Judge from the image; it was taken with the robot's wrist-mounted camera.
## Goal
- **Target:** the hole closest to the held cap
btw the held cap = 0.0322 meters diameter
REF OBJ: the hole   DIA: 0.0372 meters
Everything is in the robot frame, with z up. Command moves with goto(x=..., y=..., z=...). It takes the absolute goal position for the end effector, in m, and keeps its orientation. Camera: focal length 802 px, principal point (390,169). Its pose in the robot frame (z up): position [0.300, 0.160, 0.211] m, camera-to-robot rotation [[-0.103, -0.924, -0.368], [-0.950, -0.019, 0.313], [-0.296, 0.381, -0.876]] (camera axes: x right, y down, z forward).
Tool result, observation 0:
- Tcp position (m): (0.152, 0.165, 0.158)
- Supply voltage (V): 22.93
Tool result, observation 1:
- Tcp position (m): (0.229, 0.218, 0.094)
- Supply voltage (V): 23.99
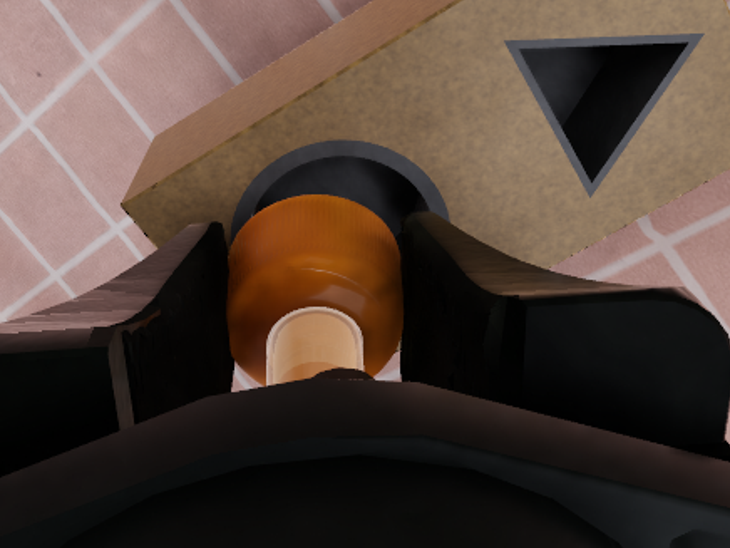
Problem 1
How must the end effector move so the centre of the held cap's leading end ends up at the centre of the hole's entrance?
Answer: goto(x=0.229, y=0.217, z=0.083)
